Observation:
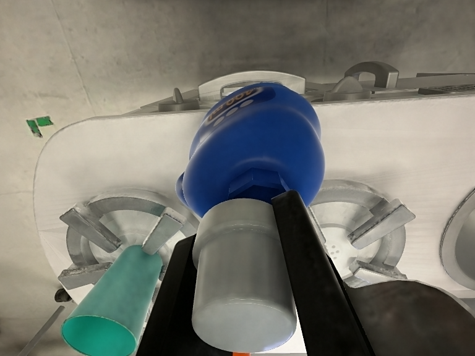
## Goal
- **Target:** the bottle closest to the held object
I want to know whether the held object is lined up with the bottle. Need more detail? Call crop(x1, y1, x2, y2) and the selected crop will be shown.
crop(170, 116, 410, 356)
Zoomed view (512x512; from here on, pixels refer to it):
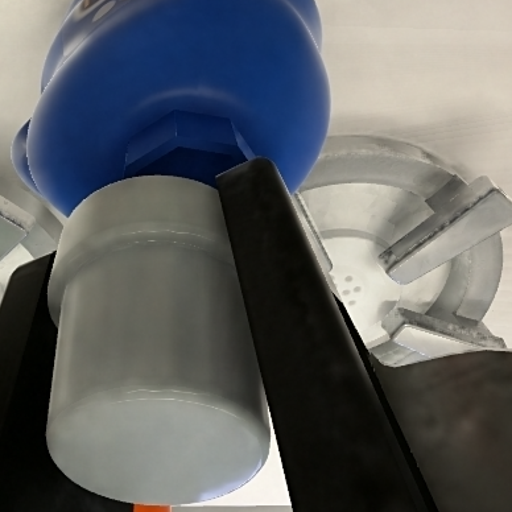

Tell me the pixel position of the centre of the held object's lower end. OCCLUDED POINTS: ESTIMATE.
[158, 253]

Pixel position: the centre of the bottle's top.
[191, 203]

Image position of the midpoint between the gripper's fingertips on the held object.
[169, 263]

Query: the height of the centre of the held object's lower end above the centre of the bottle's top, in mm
3.9 mm

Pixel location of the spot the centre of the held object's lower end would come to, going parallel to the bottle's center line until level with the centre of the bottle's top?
[158, 234]

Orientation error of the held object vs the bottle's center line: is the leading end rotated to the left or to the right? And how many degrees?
right, 1°

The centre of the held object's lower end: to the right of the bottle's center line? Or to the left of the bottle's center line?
left

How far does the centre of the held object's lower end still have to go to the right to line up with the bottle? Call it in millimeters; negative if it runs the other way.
4.6

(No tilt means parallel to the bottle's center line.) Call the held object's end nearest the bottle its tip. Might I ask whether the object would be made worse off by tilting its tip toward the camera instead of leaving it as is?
Yes

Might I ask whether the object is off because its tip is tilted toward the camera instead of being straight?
Yes

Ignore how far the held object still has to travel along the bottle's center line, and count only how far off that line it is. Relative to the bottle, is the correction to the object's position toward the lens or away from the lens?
Toward the lens

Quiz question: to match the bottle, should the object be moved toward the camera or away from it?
Toward it
